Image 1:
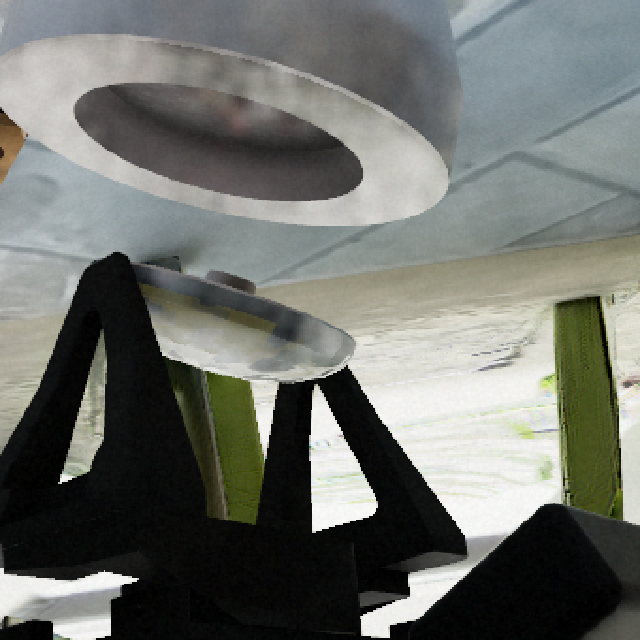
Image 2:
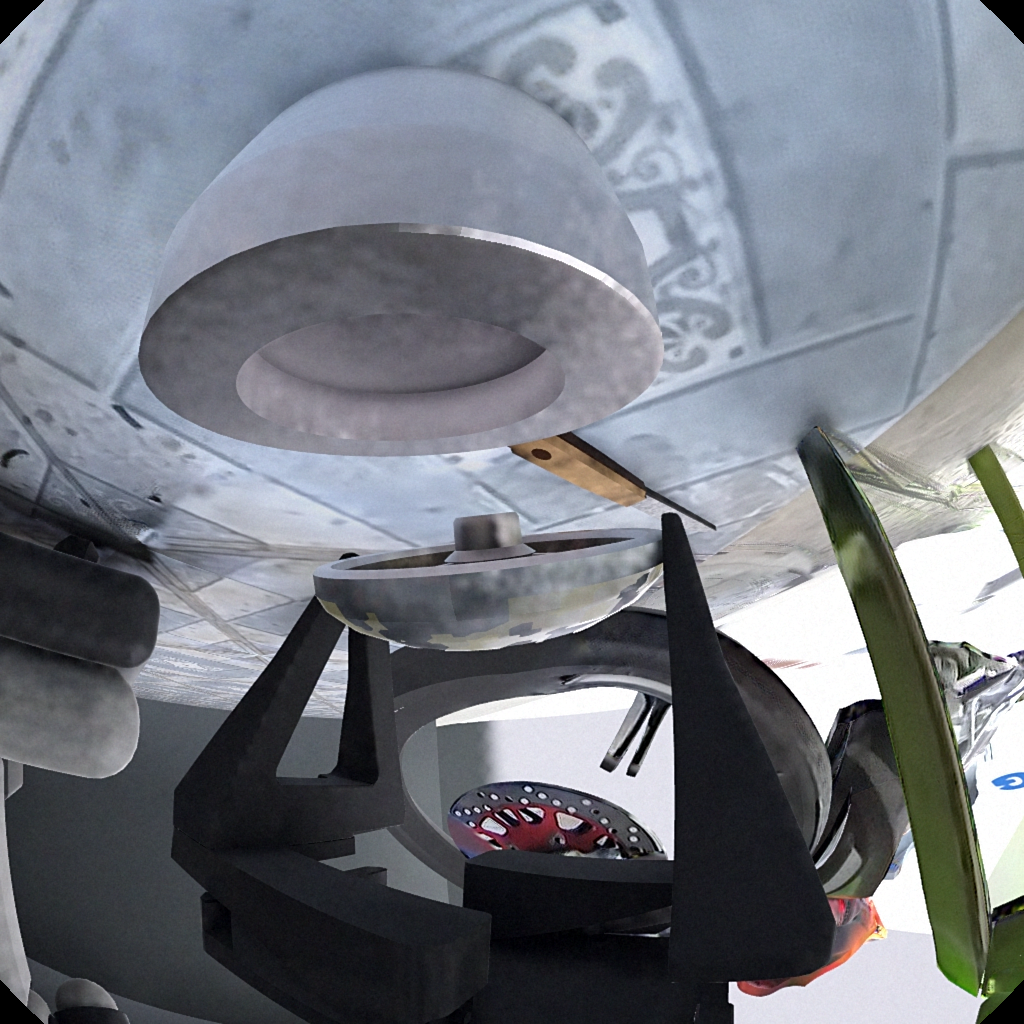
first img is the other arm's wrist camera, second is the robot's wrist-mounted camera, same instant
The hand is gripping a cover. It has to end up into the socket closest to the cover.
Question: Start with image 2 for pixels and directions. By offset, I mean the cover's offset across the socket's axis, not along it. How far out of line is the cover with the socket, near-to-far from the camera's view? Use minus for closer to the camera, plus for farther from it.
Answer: -5.7 mm
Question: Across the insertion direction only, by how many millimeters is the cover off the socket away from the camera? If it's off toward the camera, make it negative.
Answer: -5.7 mm
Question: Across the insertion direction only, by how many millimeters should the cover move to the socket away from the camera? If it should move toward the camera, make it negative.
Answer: +5.7 mm
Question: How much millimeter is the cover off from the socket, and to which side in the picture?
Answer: 18.6 mm to the right
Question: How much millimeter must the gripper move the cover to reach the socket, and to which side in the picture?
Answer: 18.6 mm to the left
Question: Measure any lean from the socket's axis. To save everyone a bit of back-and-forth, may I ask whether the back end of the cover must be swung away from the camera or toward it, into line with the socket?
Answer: Toward
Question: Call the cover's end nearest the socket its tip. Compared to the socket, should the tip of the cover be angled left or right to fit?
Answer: Right.
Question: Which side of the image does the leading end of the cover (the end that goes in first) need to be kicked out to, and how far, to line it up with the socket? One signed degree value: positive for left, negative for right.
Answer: -4°
